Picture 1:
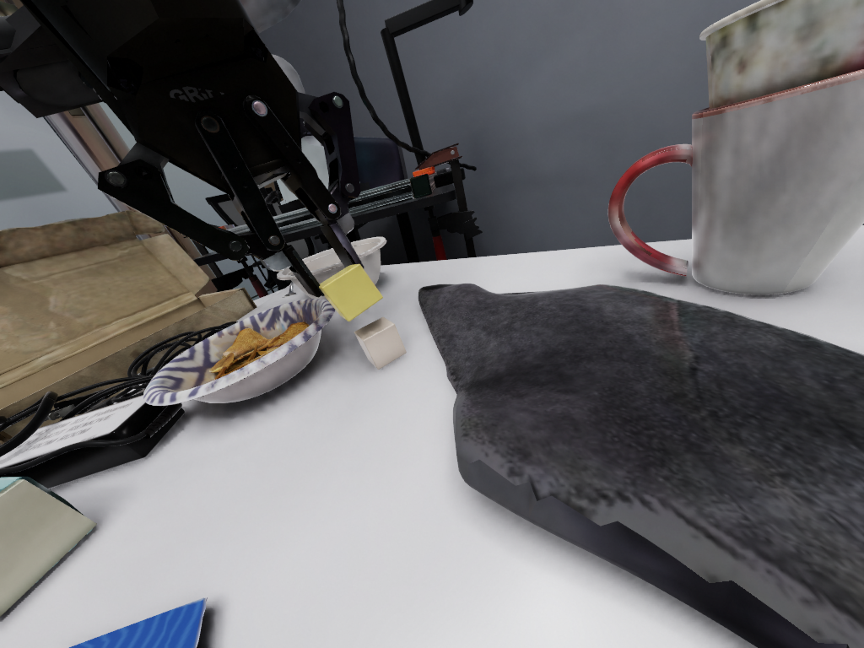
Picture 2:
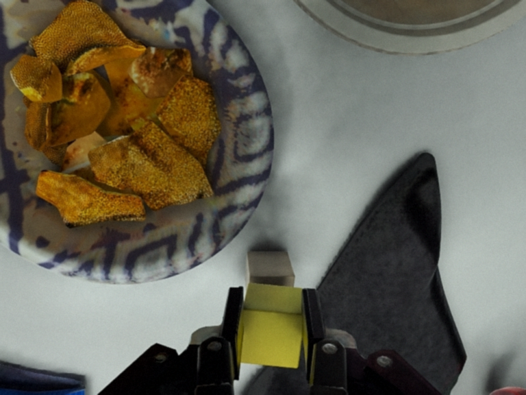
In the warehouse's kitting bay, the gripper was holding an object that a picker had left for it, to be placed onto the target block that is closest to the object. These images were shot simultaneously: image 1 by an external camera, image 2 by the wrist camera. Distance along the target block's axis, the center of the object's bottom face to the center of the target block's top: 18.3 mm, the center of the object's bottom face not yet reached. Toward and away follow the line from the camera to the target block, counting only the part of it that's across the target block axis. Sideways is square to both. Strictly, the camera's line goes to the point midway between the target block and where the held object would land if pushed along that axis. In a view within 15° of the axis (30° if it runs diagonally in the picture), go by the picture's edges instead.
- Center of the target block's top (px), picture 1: (373, 327)
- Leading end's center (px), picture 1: (361, 307)
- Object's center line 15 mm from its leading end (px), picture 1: (349, 290)
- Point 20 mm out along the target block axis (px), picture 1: (363, 304)
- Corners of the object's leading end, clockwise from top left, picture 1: (340, 316), (372, 294), (384, 297), (349, 322)
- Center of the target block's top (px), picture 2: (271, 291)
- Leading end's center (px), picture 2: (272, 309)
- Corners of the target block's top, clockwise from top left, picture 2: (249, 276), (295, 275), (291, 307), (247, 307)
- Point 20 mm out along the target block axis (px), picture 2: (276, 313)
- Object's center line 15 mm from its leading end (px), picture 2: (272, 324)
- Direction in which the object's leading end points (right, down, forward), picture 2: [0.02, -0.23, 0.97]
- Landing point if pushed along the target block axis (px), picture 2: (267, 289)
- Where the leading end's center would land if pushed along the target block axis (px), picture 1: (370, 328)
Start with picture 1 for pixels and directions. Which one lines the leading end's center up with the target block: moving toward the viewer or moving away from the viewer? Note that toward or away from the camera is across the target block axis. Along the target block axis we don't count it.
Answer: Toward
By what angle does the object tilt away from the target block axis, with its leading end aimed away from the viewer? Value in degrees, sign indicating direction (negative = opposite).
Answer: -6
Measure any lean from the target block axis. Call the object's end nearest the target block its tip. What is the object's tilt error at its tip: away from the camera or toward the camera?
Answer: The tip is off by 6° toward the camera.
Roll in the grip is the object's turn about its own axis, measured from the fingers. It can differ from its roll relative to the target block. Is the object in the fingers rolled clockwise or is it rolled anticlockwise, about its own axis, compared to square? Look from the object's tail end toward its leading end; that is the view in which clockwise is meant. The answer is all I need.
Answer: Clockwise
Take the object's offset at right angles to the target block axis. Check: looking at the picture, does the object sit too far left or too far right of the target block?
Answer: Too far left
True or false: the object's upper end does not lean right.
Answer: true
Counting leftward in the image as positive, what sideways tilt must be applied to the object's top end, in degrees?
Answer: -11°
